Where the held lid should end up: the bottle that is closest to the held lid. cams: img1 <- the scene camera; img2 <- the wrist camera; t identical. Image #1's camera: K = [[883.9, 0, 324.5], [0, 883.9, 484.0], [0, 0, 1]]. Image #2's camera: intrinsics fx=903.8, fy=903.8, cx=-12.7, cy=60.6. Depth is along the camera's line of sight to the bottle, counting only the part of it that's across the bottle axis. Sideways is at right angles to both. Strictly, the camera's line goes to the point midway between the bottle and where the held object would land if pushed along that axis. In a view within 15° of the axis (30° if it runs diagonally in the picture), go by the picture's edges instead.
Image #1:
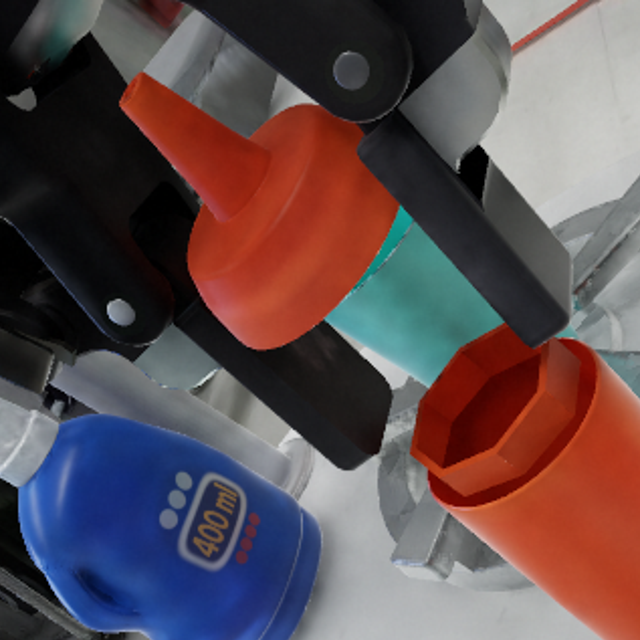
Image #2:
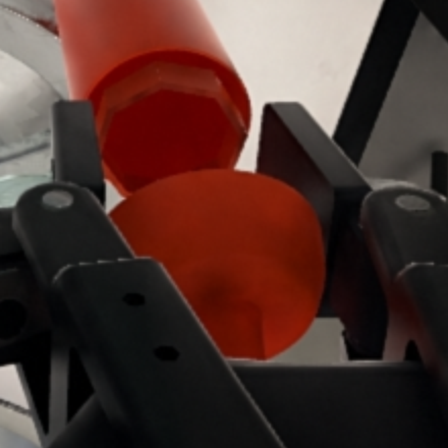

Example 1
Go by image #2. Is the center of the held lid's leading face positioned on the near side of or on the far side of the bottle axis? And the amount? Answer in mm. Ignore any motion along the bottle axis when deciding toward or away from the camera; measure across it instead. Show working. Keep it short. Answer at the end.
Image #2: leading end at x=202, y=249, bottle at x=169, y=146
Image #1: leading end at x=315, y=243, bottle at x=476, y=396
Let g be the gap along the axis, d the offset away from image #2's camera, and s the offset to the right in image #2
s ≈ 1.4 mm
In image #2 it looks 16.5 mm out along the axis: 0.59 g + 0.8 d - 0.01 s = 16.5
In image #1 it looks 31.7 mm out along the axis: 0.85 g - 0.52 d - 0.12 s = 31.7
Solving: g = 34.5 mm, d = -4.8 mm
=> near side, 4.8 mm

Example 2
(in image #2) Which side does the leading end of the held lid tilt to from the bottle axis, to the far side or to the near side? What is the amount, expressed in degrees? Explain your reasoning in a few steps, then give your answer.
If it were straight, the held lid would be seen about 43° from end-on
It's seen about 50° from end-on
Its back end leans 50 - 43 = 7° to the far side, so its leading end points to the near side
=> near side, 7°

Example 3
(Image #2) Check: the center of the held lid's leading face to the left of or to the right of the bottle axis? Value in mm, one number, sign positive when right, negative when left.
+1.4
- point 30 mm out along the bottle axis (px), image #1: x=337, y=283
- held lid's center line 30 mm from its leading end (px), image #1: x=139, y=111
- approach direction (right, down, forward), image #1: [0.74, 0.49, 0.46]
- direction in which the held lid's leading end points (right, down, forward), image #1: [0.73, 0.40, 0.56]
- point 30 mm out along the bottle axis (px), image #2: x=194, y=254
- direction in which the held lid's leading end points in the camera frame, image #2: [0.01, -0.61, 0.79]
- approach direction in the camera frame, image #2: [0.04, -0.50, 0.86]
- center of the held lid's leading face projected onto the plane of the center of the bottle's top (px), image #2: x=171, y=124
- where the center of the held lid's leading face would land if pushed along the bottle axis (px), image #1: x=474, y=374

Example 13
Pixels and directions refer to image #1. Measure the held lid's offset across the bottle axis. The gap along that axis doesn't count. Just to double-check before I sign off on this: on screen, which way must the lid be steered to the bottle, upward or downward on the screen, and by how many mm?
Downward, 2.5 mm

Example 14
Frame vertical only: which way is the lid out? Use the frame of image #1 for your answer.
Toward the top
